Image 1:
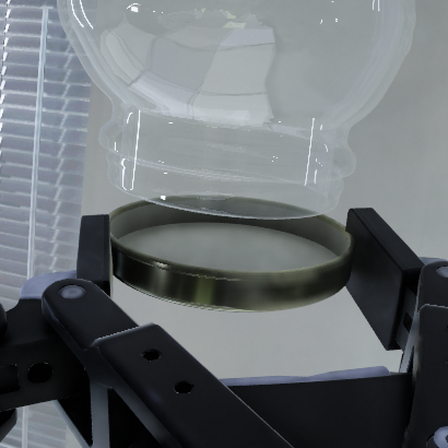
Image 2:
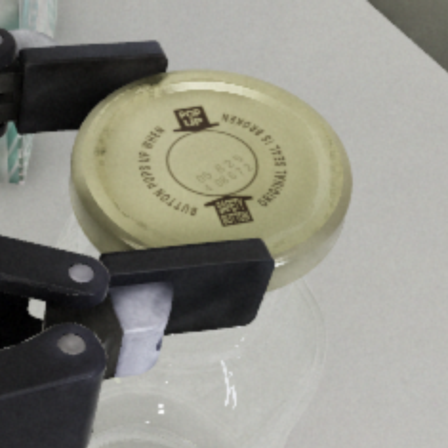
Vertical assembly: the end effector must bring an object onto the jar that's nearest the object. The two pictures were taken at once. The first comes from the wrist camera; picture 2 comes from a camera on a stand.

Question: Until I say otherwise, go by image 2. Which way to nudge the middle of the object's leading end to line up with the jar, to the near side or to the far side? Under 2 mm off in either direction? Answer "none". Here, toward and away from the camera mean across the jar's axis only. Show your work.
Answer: Image 2: leading end at x=207, y=191, jar at x=183, y=238
Image 1: leading end at x=229, y=226, jar at x=223, y=188
Let g be the gap along the axis, d the offset away from image 2's camera, and s the offset to the right in image 2
s ≈ 3.8 mm
In image 2 it looks 12.2 mm out along the axis: 0.62 g + 0.78 d - 0.01 s = 12.2
In image 1 it looks 9.5 mm out along the axis: 0.98 g - 0.12 d - 0.16 s = 9.5
Solving: g = 11.2 mm, d = 6.8 mm
Answer: Near side

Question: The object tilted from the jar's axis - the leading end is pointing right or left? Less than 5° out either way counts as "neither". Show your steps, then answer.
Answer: Leading end at x=207, y=191
10 mm back along its center line: x=212, y=161
If it were straight, that would be at x=212, y=163
The difference has a component of 0.0 px left
At about 4.29 px/mm, that's 0.0 / 4.29 = 0.0 mm
Its rear end leans asin(0.0 / 10) = 0° that way
Answer: neither

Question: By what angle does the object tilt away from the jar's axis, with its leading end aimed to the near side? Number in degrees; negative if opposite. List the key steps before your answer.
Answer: If it were straight, the object would be seen about 41° from end-on
It's seen about 44° from end-on
Its rear end leans 44 - 41 = 3° to the far side, so its leading end points to the near side
Answer: 3
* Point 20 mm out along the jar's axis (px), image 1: x=213, y=264
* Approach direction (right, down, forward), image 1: [0.08, -0.98, -0.18]
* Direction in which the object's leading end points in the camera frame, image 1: [0.03, -0.98, -0.21]
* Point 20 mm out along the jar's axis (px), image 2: x=191, y=185
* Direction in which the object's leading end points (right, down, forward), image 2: [-0.03, 0.56, 0.83]
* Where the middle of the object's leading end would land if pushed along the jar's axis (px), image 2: x=201, y=220
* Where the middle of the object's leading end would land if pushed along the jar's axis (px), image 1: x=234, y=184
